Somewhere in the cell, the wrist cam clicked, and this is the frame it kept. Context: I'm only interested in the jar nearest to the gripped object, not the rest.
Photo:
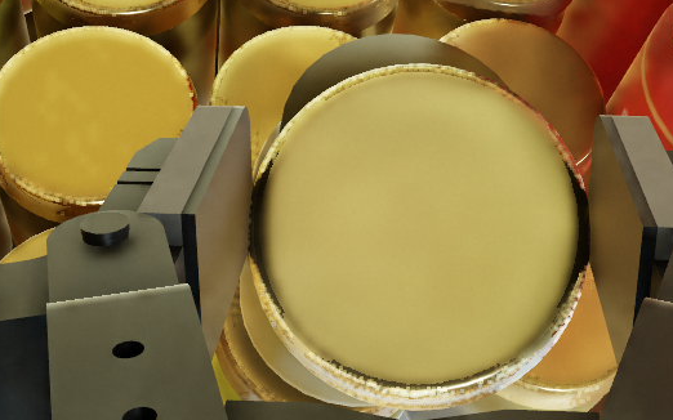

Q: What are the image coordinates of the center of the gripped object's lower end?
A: (418, 237)

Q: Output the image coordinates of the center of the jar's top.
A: (409, 140)

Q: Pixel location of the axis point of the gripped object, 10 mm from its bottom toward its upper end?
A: (418, 221)

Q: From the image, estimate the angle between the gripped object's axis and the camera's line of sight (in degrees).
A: 13°

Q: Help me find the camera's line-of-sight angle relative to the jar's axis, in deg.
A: 31°

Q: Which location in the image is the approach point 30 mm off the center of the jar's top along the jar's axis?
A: (444, 38)

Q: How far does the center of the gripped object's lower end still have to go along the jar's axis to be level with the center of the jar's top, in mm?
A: 7 mm

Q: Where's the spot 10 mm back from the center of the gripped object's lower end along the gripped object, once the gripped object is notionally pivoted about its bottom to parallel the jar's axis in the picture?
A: (430, 208)

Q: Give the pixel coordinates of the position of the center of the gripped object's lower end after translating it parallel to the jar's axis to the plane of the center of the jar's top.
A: (410, 255)

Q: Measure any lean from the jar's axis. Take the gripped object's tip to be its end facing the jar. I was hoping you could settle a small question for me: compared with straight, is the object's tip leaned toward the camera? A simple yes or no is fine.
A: No

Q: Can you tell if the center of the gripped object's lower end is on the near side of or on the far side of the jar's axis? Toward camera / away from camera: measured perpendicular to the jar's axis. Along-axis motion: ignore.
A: near side

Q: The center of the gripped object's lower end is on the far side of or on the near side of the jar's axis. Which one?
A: near side

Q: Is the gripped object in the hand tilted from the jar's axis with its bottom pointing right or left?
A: right

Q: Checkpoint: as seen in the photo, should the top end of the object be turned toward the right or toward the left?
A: right
